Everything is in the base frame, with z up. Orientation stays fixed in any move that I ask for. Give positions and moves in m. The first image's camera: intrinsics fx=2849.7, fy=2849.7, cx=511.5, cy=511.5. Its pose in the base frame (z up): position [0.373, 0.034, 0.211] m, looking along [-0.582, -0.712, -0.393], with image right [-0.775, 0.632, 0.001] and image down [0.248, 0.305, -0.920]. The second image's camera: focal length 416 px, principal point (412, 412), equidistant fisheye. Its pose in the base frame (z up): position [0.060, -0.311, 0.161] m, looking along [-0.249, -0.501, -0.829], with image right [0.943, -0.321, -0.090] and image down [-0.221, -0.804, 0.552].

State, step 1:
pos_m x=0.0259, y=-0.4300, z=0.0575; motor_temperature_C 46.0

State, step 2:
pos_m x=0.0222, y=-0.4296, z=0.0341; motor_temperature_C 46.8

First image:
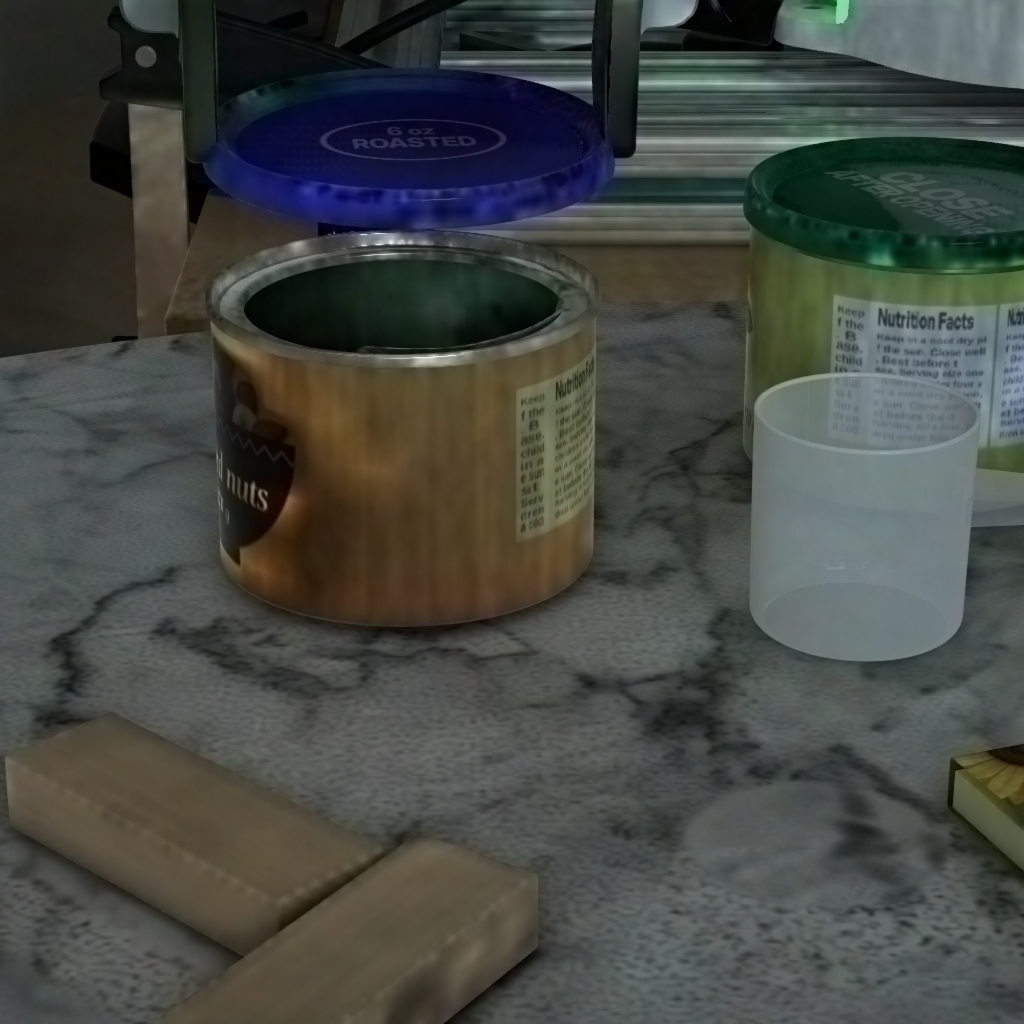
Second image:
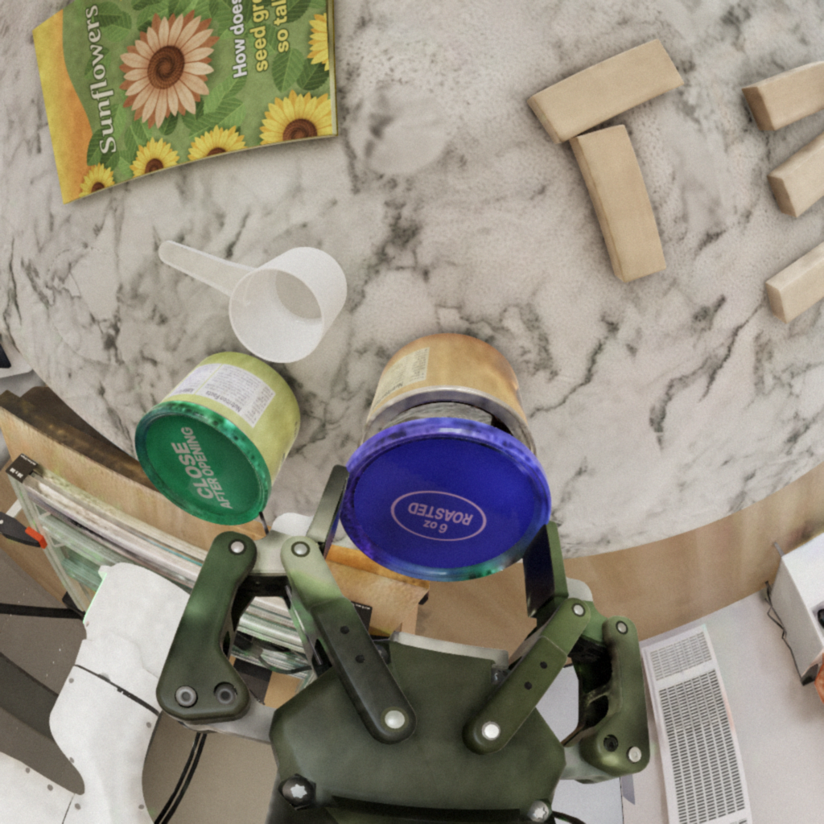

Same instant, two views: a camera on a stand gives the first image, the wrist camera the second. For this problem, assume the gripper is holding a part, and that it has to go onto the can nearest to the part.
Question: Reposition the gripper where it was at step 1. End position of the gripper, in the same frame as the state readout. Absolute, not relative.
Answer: x=0.0259, y=-0.4300, z=0.0575
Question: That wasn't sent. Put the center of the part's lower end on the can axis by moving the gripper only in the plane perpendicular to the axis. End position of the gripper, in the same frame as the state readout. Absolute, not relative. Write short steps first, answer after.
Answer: Now at x=0.0222, y=-0.4296, z=0.0341
Move by x=-0.0010, y=-0.0042, z=0.0000
x: 0.0222 - 0.0010 = 0.0212
y: -0.4296 - 0.0042 = -0.4338
z: 0.0341 + 0.0000 = 0.0341
Answer: x=0.0212, y=-0.4338, z=0.0341
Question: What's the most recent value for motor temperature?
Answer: 46.8 C
